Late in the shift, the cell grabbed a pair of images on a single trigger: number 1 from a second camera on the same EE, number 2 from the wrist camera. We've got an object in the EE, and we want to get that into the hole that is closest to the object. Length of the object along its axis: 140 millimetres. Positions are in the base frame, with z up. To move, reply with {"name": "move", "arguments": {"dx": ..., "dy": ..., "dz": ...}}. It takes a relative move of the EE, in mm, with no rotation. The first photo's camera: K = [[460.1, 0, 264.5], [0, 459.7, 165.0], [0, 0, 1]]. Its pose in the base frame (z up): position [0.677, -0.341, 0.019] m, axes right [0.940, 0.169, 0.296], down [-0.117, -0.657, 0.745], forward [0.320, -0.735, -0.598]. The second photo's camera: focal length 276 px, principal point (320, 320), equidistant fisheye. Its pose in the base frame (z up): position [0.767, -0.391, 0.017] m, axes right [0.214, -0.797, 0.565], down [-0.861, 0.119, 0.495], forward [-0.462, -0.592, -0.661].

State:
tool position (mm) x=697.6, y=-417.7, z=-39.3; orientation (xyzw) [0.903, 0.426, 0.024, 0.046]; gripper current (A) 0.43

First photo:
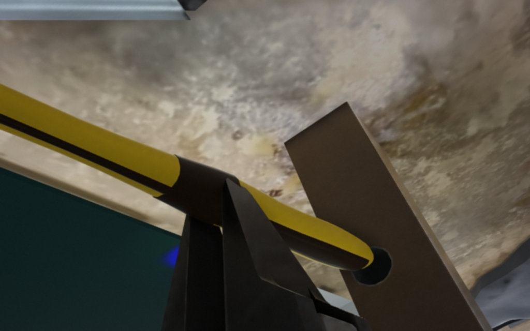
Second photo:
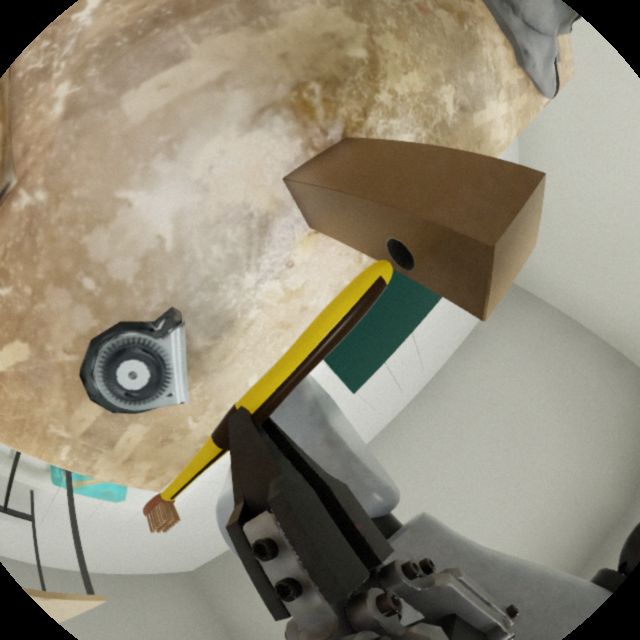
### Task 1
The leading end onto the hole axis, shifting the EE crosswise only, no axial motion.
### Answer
{"name": "move", "arguments": {"dx": -0.3, "dy": -0.2, "dz": 0.1}}
